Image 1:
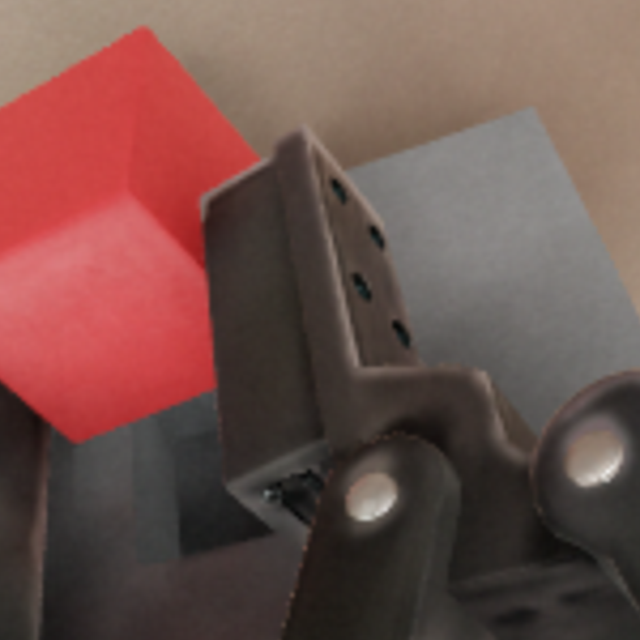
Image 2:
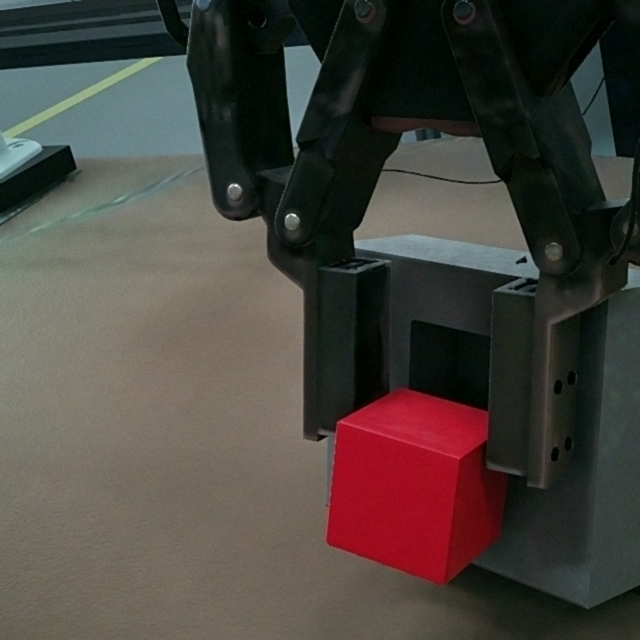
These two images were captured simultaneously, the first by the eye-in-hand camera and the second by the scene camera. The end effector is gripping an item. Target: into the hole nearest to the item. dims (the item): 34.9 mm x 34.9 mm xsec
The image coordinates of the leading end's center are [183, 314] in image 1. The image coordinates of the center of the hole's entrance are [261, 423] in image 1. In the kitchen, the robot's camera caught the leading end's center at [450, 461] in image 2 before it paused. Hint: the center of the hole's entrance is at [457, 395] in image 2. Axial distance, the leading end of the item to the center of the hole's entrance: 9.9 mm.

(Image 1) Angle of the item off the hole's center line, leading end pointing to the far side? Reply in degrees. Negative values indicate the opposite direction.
-6
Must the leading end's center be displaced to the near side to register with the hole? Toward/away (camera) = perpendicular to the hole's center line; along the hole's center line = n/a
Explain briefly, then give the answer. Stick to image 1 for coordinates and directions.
Image 1: leading end at [183, 314], hole at [261, 423]
Image 2: leading end at [450, 461], hole at [457, 395]
Let g be the gap along the axis, d the offset away from image 1's camera, and s the offset to the right in image 1
s ≈ -3.0 mm
In image 1 it looks 18.9 mm out along the axis: 0.65 g + 0.76 d + 0.01 s = 18.9
In image 2 it looks 16.7 mm across the axis (down is positive): 0.99 d - 0.15 s = 16.7
Solving: g = 9.9 mm, d = 16.4 mm
So: Yes
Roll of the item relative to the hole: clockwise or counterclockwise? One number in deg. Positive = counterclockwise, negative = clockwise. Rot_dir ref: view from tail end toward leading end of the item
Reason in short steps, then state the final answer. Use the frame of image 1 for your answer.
Across its leading end, its midline runs from [86, 356] to [288, 265]
Matched to the hole, that would run from [85, 366] to [287, 256]
So it's rolled about 6° clockwise
So: -6
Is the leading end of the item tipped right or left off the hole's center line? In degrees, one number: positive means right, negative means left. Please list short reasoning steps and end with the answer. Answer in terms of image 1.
Leading end at [183, 314]
30 mm back along its center line: [52, 179]
If it were straight, that would be at [108, 160]
The difference has a component of 60.3 px left
At about 7.76 px/mm, that's 60.3 / 7.76 = 7.8 mm
Its tail end leans asin(7.8 / 30) = 15° that way, so its leading end points right
So: +15
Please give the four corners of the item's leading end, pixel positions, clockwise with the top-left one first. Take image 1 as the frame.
[97, 275], [285, 183], [292, 360], [73, 448]
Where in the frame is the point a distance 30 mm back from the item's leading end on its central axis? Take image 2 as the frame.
[398, 497]
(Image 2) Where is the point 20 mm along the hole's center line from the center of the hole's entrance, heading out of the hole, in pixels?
[408, 408]
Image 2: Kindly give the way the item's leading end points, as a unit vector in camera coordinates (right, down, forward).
[0.52, -0.21, 0.83]
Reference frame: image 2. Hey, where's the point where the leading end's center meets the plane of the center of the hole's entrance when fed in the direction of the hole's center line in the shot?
[474, 454]
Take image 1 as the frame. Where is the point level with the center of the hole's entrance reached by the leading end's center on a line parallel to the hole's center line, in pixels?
[205, 357]
